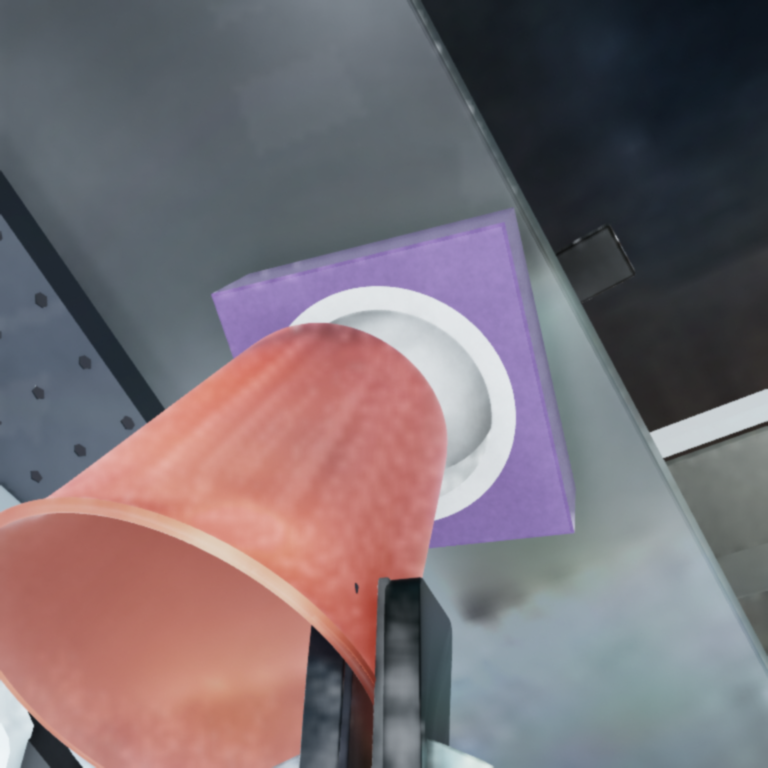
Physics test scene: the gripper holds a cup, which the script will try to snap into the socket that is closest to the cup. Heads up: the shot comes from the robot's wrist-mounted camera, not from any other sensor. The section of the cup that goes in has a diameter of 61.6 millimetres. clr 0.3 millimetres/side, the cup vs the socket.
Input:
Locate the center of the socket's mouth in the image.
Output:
(385, 412)

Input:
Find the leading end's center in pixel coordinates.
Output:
(341, 418)

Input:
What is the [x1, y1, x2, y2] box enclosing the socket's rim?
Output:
[286, 310, 491, 504]

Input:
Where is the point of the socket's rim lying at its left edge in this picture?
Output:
(286, 402)

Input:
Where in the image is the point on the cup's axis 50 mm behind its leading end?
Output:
(254, 555)

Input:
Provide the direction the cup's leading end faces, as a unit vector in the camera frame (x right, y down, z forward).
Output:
[0.30, -0.51, 0.80]

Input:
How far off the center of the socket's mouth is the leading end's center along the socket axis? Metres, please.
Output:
0.0289 m

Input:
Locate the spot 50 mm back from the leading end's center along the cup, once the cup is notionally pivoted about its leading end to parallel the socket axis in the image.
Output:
(264, 520)

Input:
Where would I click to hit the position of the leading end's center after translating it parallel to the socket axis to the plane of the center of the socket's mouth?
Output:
(370, 379)

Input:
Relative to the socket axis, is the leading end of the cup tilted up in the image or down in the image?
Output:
up

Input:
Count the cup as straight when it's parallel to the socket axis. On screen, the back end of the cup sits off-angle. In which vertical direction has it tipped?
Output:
Down

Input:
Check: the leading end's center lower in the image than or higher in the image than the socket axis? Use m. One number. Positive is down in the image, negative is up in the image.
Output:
-0.0099
